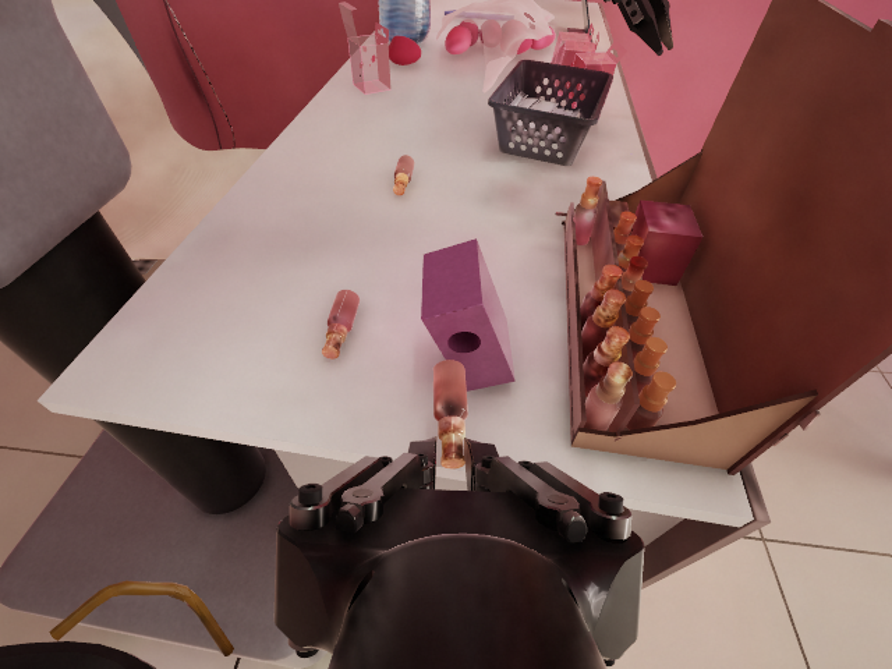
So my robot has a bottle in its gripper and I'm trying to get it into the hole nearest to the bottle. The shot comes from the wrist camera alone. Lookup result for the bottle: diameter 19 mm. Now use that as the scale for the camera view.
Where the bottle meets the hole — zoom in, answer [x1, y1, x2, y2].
[370, 300, 550, 480]
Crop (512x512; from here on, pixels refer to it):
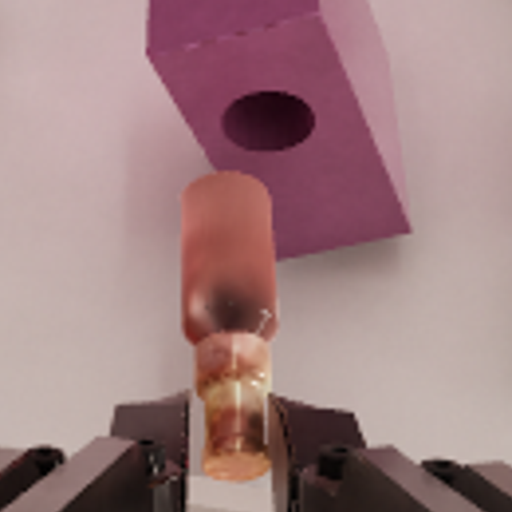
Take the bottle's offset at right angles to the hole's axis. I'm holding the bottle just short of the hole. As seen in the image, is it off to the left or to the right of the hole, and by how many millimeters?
To the left, 10 mm
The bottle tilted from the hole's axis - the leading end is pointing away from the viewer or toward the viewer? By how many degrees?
1° toward
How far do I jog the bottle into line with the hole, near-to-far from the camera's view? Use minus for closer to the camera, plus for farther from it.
-7 mm
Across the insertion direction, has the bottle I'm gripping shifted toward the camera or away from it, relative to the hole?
It has shifted away from the camera.
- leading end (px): [224, 194]
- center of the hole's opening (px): [268, 122]
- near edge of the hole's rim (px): [267, 90]
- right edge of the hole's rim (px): [316, 121]
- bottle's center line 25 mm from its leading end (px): [229, 299]
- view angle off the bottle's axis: 55°
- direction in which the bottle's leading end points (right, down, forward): [-0.03, -0.77, 0.64]
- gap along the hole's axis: 13 mm
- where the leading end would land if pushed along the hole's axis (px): [223, 143]
